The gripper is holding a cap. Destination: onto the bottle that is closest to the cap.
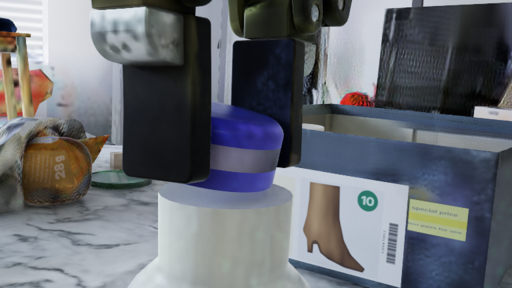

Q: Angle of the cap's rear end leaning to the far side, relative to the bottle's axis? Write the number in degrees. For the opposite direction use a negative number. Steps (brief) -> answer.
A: If it were straight, the cap would be seen about 78° from end-on
It's seen about 77° from end-on
Its rear end leans 78 - 77 = 1° to the near side, so its leading end points to the far side
Answer: -1
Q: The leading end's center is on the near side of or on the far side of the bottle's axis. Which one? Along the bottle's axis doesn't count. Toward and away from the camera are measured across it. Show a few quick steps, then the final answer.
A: Leading end at (202, 170), bottle at (226, 191)
Gap along the axis ≈ 4.5 mm
Pushed straight on, it lands at (202, 186)
Its miss has a component of 3.5 px to the far side
Scale that way ≈ 0.85 px/mm
Offset = 3.5 / 0.85 = 4.1 mm
Answer: far side
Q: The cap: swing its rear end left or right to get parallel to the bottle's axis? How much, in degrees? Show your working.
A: Leading end at (202, 170)
10 mm back along its center line: (209, 135)
If it were straight, that would be at (204, 134)
The difference has a component of 5.4 px right
At about 3.71 px/mm, that's 5.4 / 3.71 = 1.5 mm
Its rear end leans asin(1.5 / 10) = 9° that way, so its leading end points left
Answer: 9 degrees left
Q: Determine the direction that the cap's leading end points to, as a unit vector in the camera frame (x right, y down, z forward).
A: [-0.20, 0.97, 0.17]
